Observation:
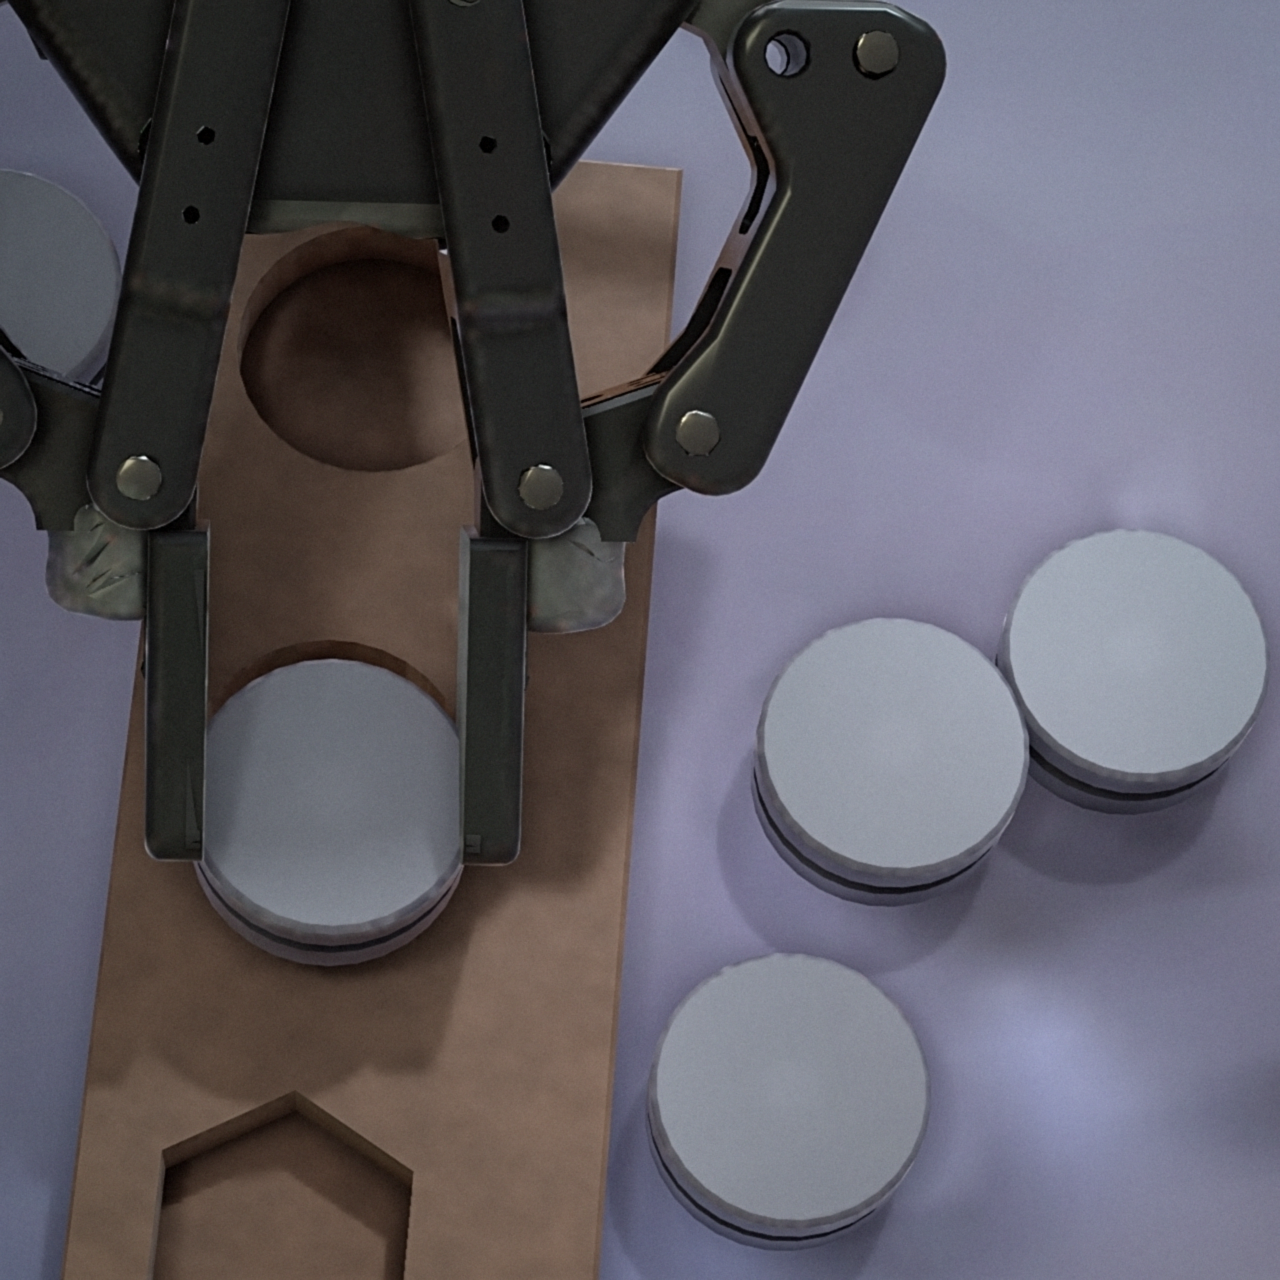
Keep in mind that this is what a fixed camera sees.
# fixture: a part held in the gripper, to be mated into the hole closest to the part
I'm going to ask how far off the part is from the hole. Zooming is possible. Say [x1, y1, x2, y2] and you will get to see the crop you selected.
[60, 470, 740, 1150]
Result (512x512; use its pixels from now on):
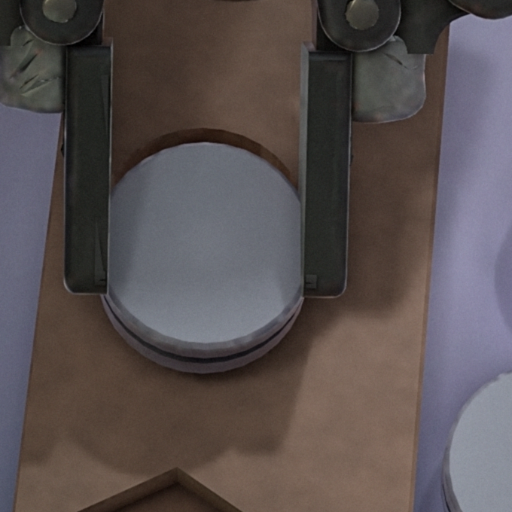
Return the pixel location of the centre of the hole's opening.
(202,227)
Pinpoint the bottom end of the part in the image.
(202,274)
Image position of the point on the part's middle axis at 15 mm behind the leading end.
(205,244)
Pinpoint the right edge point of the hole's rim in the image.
(308,224)
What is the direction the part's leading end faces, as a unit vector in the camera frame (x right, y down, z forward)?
[-0.10, 0.35, 0.93]
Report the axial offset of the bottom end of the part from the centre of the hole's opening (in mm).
7.1 mm
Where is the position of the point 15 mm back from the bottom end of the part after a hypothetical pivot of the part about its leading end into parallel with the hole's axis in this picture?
(201,244)
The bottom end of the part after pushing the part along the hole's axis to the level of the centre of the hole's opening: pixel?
(202,288)
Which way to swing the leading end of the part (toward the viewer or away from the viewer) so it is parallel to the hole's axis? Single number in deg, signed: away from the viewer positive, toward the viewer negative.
0
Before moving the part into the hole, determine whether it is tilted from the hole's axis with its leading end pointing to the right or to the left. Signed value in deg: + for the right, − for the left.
-2
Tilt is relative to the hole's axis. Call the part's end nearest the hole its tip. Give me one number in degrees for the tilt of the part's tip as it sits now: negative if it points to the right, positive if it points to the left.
+2°
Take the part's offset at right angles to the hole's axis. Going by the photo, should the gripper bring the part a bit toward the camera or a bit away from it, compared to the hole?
A bit away from the camera, 10.4 mm.
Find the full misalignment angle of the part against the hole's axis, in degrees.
2 deg
